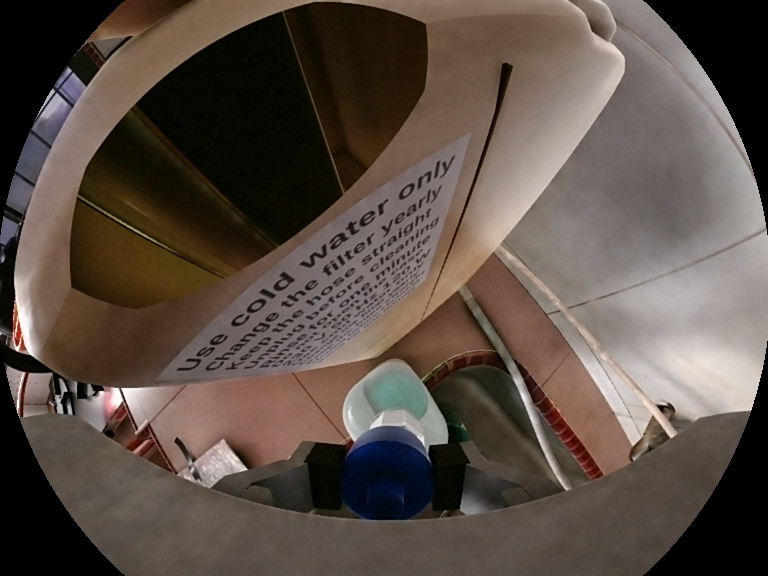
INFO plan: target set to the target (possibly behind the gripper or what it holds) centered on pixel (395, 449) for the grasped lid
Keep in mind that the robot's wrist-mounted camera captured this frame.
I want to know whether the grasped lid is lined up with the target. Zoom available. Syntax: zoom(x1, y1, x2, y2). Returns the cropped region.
zoom(320, 400, 490, 570)
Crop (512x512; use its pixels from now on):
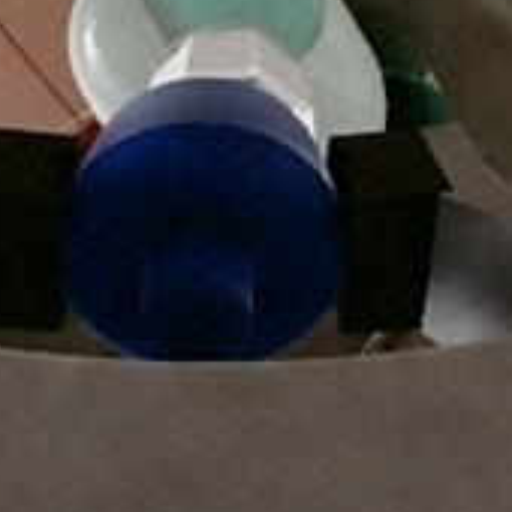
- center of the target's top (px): x=227, y=148
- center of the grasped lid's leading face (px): x=205, y=183
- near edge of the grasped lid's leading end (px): x=210, y=75
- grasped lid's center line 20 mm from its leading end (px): x=200, y=244
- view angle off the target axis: 21.2 degrees
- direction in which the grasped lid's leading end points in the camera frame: [0.04, 0.30, 0.95]
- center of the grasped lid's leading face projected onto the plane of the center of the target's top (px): x=206, y=173
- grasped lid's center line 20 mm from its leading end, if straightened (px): x=198, y=257
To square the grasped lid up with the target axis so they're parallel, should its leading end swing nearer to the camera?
yes
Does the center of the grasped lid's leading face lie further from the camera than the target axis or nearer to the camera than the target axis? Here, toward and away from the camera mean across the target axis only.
further
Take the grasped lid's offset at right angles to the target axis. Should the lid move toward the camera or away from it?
toward
